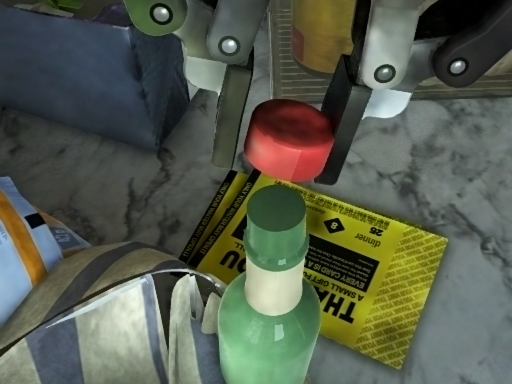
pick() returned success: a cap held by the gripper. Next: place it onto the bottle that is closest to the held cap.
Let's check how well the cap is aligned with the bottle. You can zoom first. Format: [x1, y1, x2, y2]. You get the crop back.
[210, 70, 420, 280]
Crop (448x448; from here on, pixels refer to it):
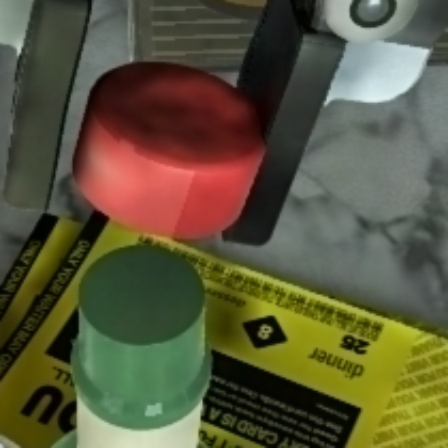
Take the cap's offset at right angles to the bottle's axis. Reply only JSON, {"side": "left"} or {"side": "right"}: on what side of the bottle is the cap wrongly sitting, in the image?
{"side": "right"}
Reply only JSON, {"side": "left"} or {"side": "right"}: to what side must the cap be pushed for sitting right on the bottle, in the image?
{"side": "left"}
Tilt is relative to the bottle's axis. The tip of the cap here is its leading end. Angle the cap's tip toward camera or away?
away
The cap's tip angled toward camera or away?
toward
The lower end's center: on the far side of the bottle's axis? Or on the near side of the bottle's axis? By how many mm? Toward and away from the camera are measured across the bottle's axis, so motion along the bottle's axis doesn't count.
2.6 mm to the far side
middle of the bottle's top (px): [141, 292]
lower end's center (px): [158, 180]
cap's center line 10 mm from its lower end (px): [175, 127]
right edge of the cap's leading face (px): [243, 196]
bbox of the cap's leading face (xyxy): [71, 126, 243, 239]
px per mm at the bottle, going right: 6.1
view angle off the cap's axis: 52.8°
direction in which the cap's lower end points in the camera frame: [-0.21, 0.72, 0.67]
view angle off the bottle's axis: 37.7°
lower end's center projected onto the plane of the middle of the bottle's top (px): [158, 280]
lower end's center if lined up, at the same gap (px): [140, 193]
